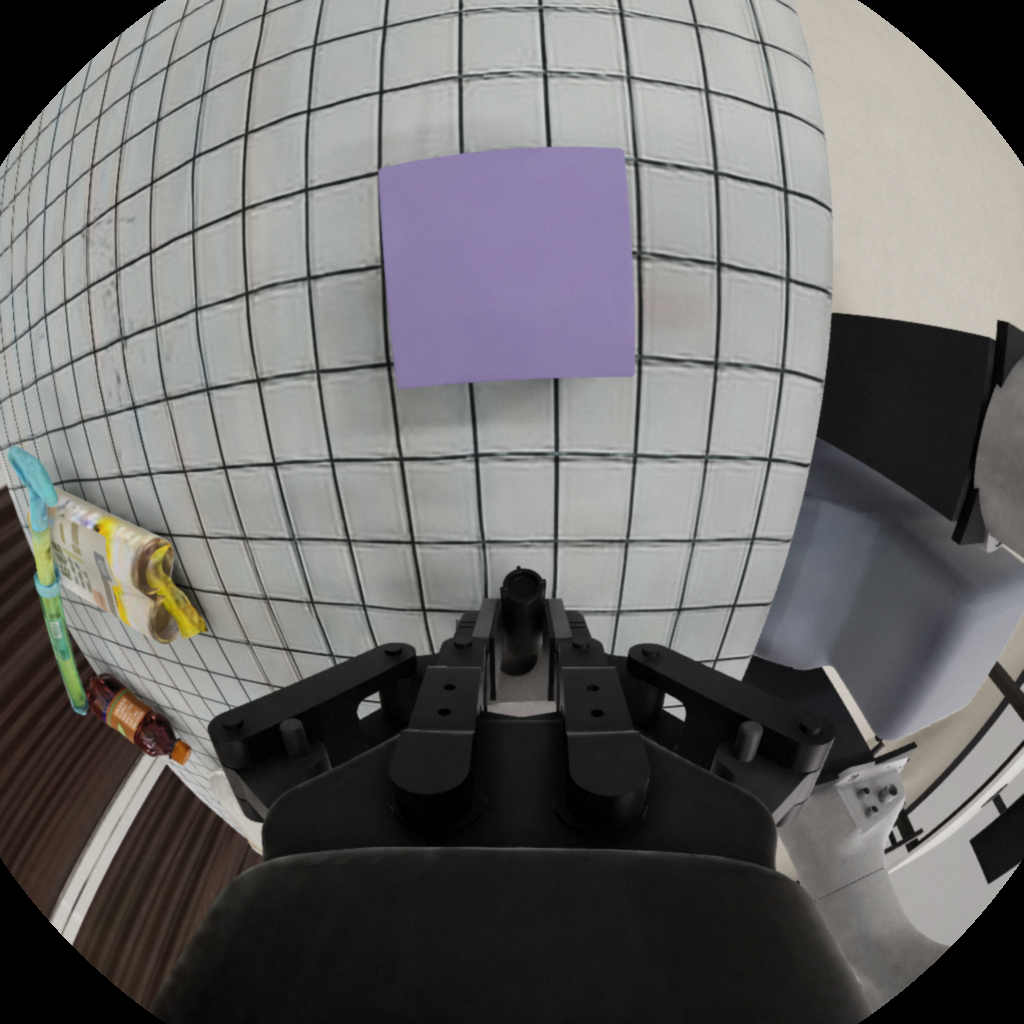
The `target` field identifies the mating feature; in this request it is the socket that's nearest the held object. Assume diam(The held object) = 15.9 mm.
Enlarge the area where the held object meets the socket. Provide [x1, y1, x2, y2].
[440, 550, 580, 690]
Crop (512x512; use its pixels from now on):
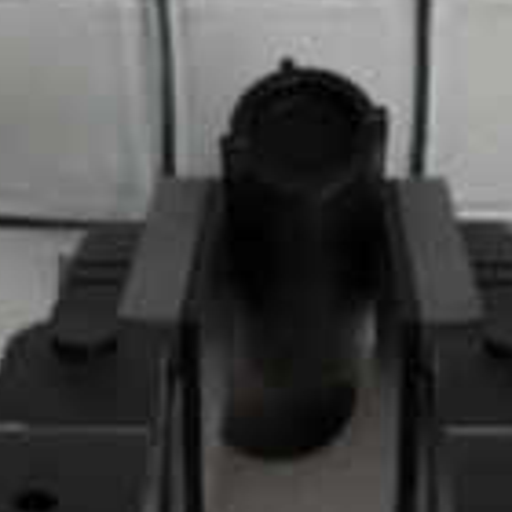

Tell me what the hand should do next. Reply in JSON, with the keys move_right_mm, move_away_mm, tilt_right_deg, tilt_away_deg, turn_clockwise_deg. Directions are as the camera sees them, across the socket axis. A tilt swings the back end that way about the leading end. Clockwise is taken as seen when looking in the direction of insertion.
{"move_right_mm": -4.1, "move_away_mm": -1.3, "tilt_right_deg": -4, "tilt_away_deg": 0, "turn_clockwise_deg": 0}

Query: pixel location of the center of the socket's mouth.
[278, 388]

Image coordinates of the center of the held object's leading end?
[304, 328]

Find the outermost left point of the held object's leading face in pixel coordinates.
[233, 338]

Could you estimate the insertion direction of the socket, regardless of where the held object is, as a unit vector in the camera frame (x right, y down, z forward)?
[0.09, 0.67, 0.74]

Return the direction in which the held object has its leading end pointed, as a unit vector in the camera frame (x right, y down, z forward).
[0.02, 0.68, 0.73]

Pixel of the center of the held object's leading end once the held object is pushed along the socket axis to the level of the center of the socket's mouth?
[310, 372]

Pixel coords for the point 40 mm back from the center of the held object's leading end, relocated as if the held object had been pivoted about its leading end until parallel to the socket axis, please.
[275, 144]
